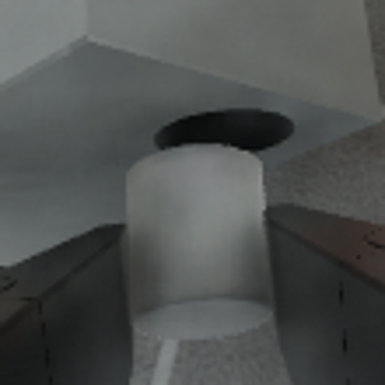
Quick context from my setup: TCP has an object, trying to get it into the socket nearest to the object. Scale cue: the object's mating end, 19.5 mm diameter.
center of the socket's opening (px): (224, 135)
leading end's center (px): (194, 171)
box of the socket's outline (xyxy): [153, 109, 294, 158]
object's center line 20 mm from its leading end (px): (200, 311)
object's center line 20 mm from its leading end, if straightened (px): (203, 315)
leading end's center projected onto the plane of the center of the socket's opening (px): (192, 138)
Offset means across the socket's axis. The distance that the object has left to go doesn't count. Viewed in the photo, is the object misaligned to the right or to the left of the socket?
Left
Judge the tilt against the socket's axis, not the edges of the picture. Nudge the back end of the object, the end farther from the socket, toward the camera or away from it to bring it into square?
Away from it
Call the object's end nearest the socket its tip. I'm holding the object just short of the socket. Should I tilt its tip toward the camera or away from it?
Toward the camera.
